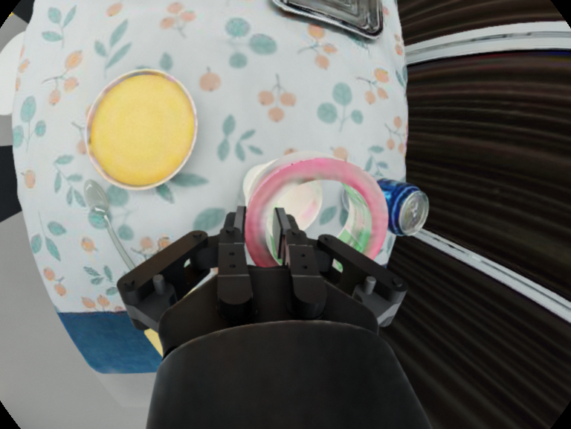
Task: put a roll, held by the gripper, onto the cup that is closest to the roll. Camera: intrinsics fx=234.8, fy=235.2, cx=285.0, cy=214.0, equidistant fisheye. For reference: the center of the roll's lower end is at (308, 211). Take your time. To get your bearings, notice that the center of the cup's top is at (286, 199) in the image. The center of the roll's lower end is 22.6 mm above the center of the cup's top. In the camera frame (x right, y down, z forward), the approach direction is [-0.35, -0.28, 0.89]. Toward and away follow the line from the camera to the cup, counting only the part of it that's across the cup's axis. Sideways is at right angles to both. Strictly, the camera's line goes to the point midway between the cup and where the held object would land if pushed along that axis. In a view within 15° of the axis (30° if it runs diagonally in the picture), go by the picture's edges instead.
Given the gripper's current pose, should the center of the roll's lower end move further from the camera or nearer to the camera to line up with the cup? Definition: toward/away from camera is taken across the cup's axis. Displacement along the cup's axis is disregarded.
Nearer
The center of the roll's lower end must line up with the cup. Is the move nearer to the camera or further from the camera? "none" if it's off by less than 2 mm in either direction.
Nearer
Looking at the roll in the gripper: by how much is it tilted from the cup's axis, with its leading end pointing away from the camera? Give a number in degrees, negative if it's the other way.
+10
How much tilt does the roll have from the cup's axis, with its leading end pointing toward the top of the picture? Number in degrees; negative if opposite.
+10
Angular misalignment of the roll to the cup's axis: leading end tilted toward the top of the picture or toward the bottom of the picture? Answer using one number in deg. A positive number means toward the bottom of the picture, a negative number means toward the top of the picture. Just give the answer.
-10
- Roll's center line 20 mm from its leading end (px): (313, 220)
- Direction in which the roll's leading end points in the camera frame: [-0.12, -0.35, 0.93]
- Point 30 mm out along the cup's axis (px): (299, 207)
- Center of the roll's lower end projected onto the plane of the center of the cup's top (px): (297, 205)
